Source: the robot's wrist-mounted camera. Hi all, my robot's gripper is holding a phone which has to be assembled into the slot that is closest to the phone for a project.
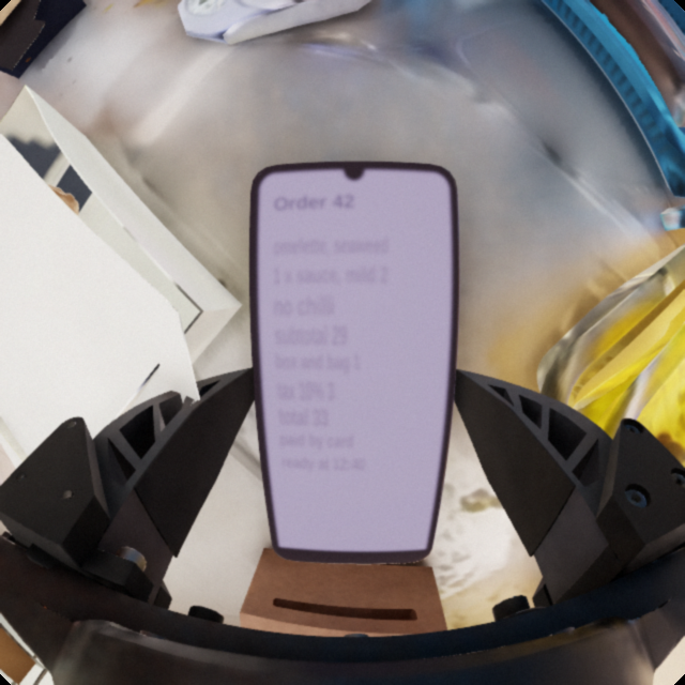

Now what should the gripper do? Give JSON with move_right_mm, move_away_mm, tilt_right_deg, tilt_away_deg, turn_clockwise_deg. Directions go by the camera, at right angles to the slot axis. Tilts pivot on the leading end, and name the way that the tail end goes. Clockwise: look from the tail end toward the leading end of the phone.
{"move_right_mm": 3.6, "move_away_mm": -4.9, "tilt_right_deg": 8, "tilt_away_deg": 3, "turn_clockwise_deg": 0}
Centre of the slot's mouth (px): (346, 611)
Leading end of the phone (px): (351, 560)
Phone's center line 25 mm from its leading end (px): (352, 523)
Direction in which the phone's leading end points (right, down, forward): [0.00, 0.99, 0.15]
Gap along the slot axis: 36 mm
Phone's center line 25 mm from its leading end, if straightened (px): (360, 522)
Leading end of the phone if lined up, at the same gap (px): (357, 569)
